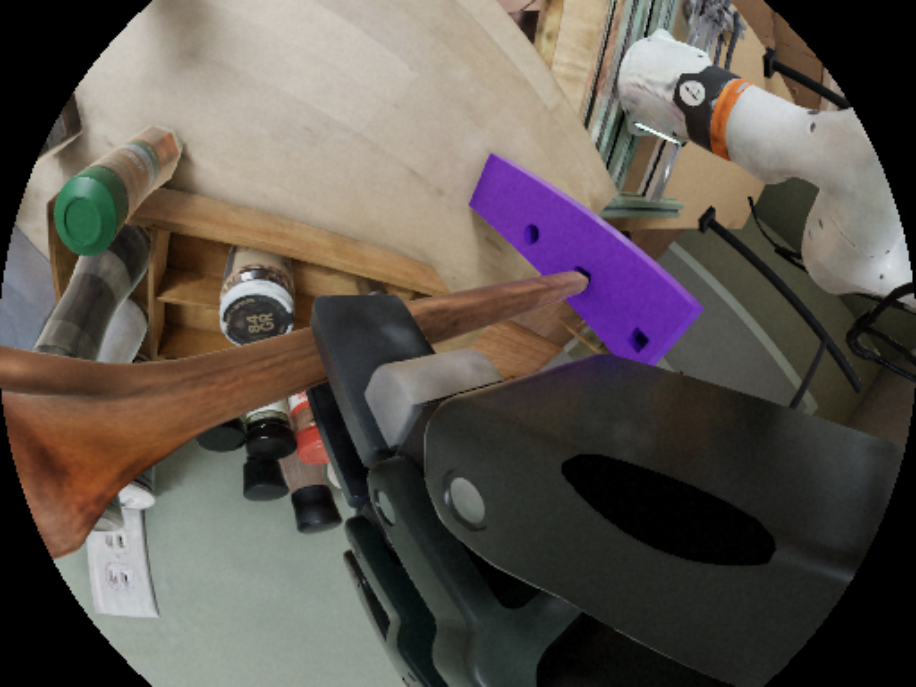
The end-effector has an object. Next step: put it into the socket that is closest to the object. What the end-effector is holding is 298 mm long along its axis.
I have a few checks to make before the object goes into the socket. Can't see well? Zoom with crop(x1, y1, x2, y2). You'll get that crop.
crop(480, 200, 660, 380)
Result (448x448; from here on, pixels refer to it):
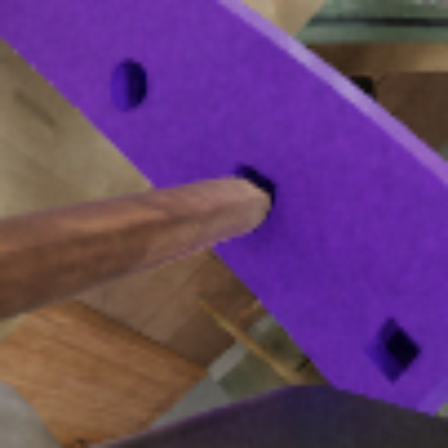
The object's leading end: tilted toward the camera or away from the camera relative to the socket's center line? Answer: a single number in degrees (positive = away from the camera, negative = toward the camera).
17
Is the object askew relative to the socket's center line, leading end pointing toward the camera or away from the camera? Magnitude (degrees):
away, 17°
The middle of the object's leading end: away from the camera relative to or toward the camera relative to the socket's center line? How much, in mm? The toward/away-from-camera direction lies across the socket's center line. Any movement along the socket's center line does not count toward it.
toward, 0.7 mm
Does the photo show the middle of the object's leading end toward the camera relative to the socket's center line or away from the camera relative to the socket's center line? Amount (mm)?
toward, 0.7 mm
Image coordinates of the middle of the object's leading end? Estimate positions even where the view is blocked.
[245, 203]
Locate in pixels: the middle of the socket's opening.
[247, 197]
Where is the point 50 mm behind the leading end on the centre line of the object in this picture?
[173, 220]
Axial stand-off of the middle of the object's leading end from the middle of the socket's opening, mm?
2.0 mm
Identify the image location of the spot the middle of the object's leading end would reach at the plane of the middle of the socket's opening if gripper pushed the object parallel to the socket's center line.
[249, 204]
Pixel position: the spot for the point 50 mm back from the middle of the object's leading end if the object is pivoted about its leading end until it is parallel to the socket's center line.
[118, 193]
